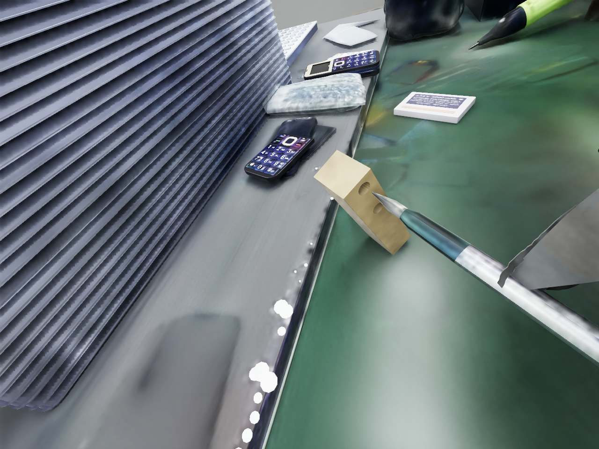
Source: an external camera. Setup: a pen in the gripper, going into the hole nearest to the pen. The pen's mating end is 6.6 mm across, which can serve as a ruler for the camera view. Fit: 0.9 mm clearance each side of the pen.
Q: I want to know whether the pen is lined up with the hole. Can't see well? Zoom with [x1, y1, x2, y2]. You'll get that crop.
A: [340, 130, 440, 230]
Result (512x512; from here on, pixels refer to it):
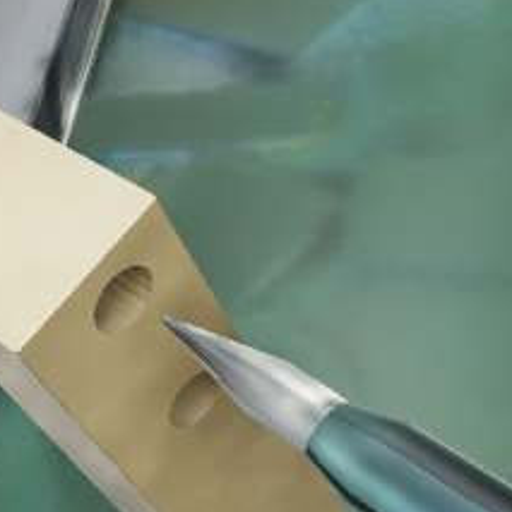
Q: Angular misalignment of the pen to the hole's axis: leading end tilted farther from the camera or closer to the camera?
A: Closer
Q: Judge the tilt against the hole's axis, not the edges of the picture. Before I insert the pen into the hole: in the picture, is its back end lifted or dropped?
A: Dropped
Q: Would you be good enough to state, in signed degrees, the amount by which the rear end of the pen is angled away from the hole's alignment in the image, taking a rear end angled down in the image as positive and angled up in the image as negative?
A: +2°
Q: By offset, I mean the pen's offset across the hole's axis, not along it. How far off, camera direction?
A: 3 mm too far from the camera.
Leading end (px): (165, 319)
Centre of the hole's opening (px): (123, 300)
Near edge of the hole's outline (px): (104, 288)
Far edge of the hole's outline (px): (142, 312)
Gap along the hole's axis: 4 mm
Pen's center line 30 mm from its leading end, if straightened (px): (388, 461)
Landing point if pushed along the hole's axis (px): (140, 303)
